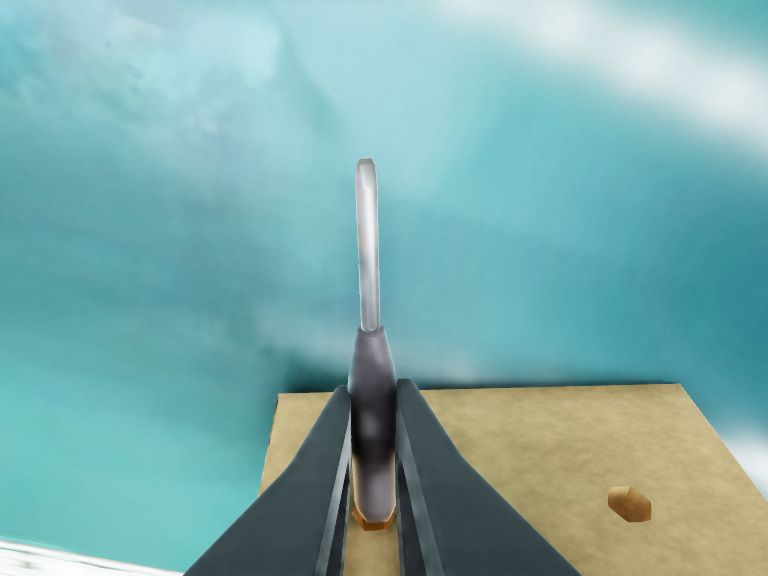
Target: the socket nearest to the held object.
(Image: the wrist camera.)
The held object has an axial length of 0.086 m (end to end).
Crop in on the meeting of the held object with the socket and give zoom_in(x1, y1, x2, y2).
zoom_in(270, 390, 450, 570)
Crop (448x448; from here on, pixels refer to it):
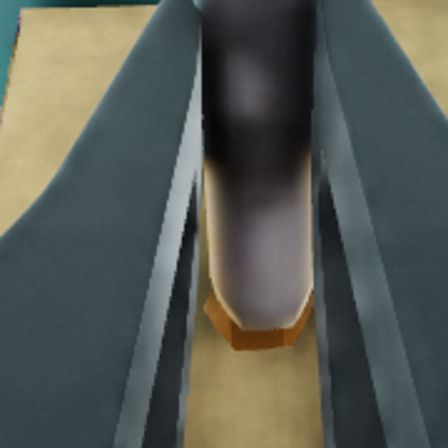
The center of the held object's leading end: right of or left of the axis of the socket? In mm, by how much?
Right, 0.5 mm
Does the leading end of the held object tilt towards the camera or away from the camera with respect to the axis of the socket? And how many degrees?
Towards, 4 degrees
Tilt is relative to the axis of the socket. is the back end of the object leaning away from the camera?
yes
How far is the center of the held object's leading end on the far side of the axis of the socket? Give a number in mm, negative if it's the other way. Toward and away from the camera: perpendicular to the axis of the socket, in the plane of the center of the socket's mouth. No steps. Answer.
-0.1
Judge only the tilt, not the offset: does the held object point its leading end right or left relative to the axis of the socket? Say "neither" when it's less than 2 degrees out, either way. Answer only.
neither
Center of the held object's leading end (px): (264, 299)
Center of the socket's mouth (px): (259, 302)
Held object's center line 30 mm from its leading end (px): (258, 67)
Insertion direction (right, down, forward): [0.00, 0.85, 0.53]
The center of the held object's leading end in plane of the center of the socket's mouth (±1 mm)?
Yes
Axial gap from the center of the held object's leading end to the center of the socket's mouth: 0.6 mm
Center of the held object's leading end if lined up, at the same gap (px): (259, 298)
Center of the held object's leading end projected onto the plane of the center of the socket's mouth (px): (265, 303)
